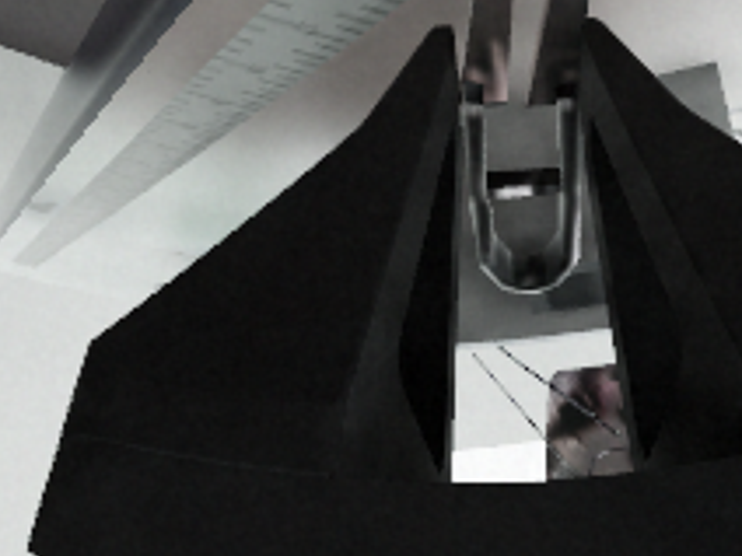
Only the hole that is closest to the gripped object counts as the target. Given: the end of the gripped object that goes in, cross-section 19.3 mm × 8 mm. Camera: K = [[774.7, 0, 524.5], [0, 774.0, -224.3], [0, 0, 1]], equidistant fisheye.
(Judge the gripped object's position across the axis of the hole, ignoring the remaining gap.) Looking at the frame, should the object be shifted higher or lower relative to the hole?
Lower
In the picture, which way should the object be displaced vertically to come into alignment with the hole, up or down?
Down
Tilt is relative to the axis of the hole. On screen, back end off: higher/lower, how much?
Higher, 21°
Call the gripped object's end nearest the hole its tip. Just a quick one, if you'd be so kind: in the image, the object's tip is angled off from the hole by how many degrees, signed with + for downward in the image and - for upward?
+21°
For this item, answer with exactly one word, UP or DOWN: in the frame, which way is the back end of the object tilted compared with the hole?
UP
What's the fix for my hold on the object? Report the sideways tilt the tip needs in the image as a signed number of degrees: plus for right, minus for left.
14°
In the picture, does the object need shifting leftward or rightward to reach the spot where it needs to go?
It needs shifting rightward.
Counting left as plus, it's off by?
10 mm
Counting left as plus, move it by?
-10 mm
